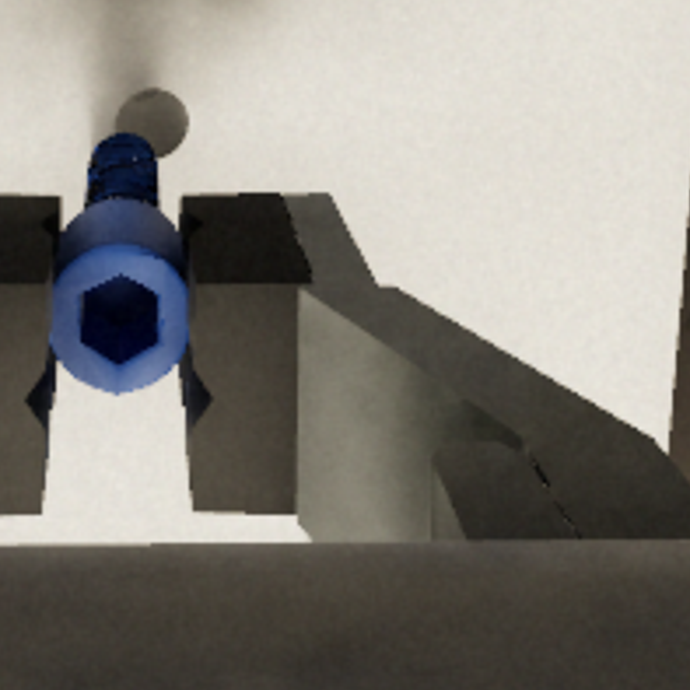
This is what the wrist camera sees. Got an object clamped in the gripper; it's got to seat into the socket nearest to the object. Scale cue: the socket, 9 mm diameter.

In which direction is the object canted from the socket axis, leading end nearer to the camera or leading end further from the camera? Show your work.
Leading end at x=123, y=165
20 mm back along its center line: x=120, y=262
If it were straight, that would be at x=148, y=288
The difference has a component of 30.7 px nearer to the camera
At about 9.53 px/mm, that's 30.7 / 9.53 = 3.2 mm
Its back end leans asin(3.2 / 20) = 9° that way, so its leading end points further from the camera
Answer: further
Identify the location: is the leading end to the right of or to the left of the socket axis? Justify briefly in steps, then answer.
Leading end at x=123, y=165, socket at x=152, y=125
Gap along the axis ≈ 2.1 mm
Pushed straight in, it lands at x=121, y=155
Its miss has a component of 37.3 px to the left
Scale that way ≈ 8.27 px/mm
Offset = 37.3 / 8.27 = 4.5 mm
Answer: left
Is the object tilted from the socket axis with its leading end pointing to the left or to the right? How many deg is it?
right, 6°
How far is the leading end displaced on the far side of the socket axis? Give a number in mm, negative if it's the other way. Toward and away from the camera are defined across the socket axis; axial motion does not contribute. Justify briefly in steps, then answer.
Leading end at x=123, y=165, socket at x=152, y=125
Gap along the axis ≈ 2.1 mm
Pushed straight in, it lands at x=121, y=155
Its miss has a component of 20.2 px further from the camera
Scale that way ≈ 7.64 px/mm
Offset = 20.2 / 7.64 = 2.6 mm
Answer: 2.6
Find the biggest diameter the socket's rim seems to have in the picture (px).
75 px
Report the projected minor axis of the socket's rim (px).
67 px
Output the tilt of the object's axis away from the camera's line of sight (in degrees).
24°
